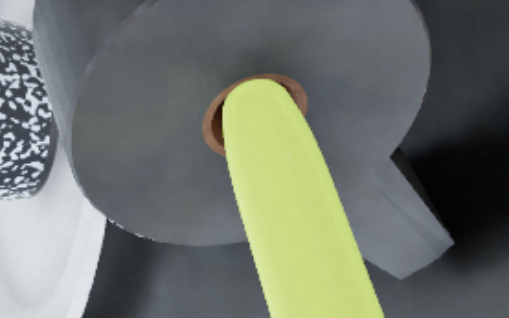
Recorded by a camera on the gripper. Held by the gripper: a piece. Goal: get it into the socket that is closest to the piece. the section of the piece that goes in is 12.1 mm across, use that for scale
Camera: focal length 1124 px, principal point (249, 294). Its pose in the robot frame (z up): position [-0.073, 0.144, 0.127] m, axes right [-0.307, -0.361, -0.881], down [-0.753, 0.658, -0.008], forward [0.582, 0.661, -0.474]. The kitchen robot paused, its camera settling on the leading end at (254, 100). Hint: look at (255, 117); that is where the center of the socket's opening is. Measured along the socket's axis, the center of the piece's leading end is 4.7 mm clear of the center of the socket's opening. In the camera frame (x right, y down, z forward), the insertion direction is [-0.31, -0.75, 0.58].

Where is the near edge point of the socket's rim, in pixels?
(241, 87)
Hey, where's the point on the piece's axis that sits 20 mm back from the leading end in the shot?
(291, 212)
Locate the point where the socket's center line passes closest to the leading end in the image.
(266, 140)
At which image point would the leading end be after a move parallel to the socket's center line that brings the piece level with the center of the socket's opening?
(243, 78)
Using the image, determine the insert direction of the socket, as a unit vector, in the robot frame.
[1.00, 0.00, 0.00]
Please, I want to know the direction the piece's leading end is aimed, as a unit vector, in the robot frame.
[1.00, -0.05, -0.06]
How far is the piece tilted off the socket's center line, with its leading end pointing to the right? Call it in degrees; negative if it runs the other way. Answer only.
5
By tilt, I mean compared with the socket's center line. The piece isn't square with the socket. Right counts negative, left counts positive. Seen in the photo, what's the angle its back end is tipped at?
5°
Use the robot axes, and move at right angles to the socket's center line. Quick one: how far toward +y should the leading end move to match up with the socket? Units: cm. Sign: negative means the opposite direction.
0.65
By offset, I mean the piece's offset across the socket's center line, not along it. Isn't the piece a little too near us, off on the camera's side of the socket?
Yes
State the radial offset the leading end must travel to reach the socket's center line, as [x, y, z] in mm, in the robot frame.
[0.0, 6.5, -4.6]
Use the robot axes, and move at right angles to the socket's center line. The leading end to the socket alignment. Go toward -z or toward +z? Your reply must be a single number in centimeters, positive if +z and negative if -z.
-0.46
